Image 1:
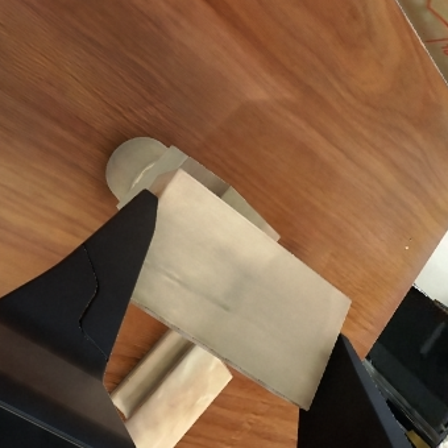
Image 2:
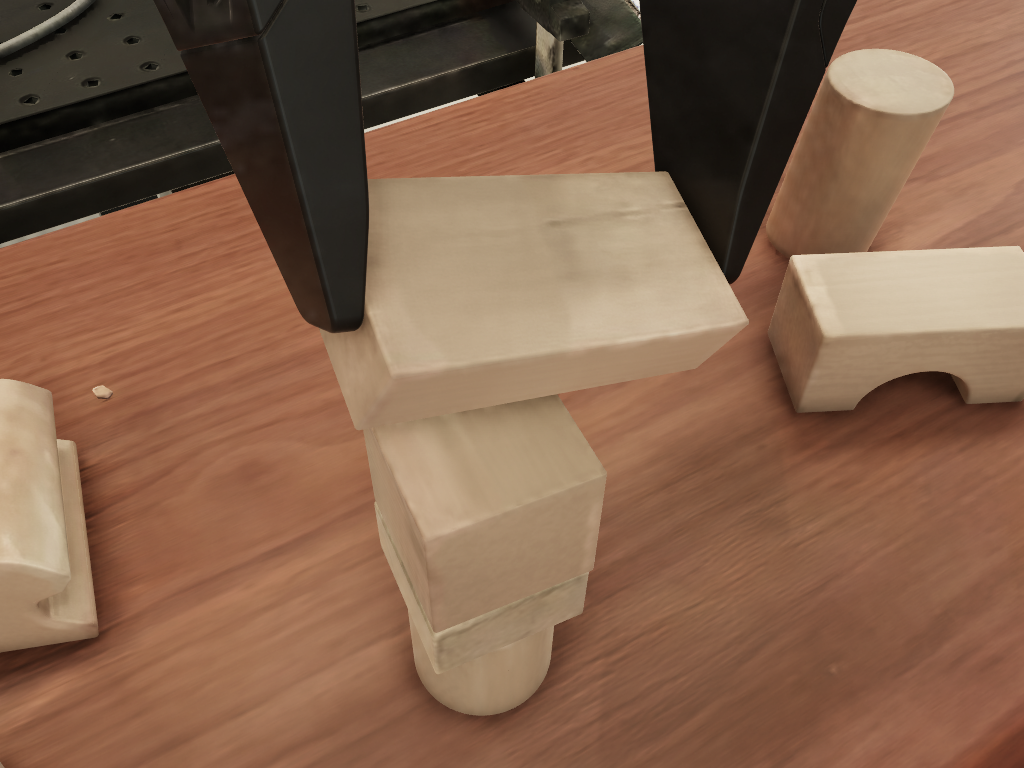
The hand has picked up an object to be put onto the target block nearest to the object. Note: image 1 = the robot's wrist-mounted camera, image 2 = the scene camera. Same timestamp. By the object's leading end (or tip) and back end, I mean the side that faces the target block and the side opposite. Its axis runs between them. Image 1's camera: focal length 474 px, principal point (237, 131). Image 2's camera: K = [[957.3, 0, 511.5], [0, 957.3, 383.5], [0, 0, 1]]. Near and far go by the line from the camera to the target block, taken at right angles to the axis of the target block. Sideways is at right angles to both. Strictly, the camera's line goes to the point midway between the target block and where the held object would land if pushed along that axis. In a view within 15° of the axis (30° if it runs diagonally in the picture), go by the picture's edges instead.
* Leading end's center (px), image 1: (218, 286)
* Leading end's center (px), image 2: (508, 312)
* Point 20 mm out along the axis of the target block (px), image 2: (478, 342)
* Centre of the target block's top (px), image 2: (479, 432)
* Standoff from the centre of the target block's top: 15.5 mm
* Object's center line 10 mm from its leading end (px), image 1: (237, 291)
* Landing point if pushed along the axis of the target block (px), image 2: (507, 381)
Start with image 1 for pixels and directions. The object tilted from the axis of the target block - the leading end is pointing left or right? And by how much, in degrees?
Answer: Left, 16 degrees
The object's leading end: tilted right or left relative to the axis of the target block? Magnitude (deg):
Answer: Left, 16 degrees
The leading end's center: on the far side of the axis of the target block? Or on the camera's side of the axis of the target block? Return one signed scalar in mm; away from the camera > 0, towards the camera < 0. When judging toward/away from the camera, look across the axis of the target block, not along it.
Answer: -7.7
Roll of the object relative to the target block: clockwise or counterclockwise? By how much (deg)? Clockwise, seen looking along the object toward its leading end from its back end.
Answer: Counterclockwise, 1 degree
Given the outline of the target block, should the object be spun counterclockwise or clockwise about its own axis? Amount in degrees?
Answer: Clockwise, 1 degree
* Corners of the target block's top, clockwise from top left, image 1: (229, 185), (282, 236), (222, 310), (159, 267)
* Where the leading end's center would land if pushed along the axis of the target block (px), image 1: (191, 258)
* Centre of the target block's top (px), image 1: (225, 250)
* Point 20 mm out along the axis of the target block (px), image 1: (263, 286)
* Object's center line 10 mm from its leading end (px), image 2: (538, 274)
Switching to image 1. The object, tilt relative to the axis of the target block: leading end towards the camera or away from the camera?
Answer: Away
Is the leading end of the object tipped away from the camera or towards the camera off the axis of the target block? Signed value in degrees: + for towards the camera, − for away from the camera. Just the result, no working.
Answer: -21
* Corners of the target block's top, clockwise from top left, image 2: (354, 397), (525, 339), (613, 469), (425, 543)
